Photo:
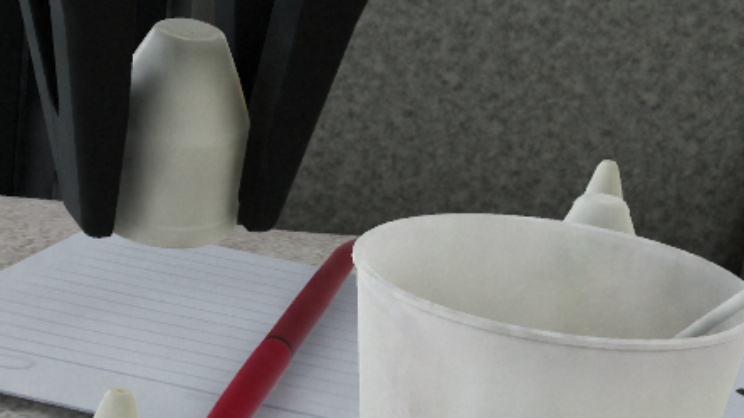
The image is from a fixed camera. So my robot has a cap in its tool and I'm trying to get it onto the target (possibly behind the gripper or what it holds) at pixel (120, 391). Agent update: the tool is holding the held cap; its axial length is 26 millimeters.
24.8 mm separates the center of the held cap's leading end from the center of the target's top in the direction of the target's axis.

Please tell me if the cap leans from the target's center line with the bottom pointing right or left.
Left
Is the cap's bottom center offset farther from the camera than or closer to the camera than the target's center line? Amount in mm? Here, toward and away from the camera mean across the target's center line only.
1.3 mm farther
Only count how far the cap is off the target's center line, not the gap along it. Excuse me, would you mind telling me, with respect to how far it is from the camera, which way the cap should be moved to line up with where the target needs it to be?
Nearer the camera
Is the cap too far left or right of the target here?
right
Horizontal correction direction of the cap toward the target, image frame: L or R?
L
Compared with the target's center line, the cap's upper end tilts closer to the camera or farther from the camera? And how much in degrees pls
13° closer
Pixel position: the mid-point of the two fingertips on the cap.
(168, 225)
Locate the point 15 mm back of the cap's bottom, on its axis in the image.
(178, 108)
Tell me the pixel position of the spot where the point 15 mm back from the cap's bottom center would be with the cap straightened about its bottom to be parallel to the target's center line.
(172, 99)
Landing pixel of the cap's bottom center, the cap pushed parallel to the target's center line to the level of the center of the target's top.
(146, 389)
